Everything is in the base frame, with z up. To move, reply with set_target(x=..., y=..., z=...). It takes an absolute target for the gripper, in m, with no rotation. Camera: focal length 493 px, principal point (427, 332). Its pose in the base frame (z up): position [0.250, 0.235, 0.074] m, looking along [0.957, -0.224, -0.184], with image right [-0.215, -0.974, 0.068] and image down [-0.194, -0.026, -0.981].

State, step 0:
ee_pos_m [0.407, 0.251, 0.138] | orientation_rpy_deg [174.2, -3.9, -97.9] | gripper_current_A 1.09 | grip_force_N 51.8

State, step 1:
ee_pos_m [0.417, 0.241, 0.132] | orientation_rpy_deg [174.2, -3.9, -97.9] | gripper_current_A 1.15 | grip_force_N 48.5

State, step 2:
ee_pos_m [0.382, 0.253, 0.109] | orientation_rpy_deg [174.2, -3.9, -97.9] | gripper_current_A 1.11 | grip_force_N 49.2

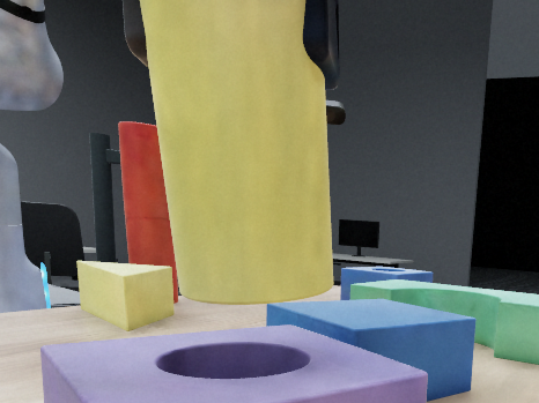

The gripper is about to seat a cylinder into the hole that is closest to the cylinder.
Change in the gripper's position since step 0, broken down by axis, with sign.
[-0.025, 0.002, -0.029]

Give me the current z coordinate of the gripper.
0.109 m

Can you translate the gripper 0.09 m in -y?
set_target(x=0.382, y=0.163, z=0.109)
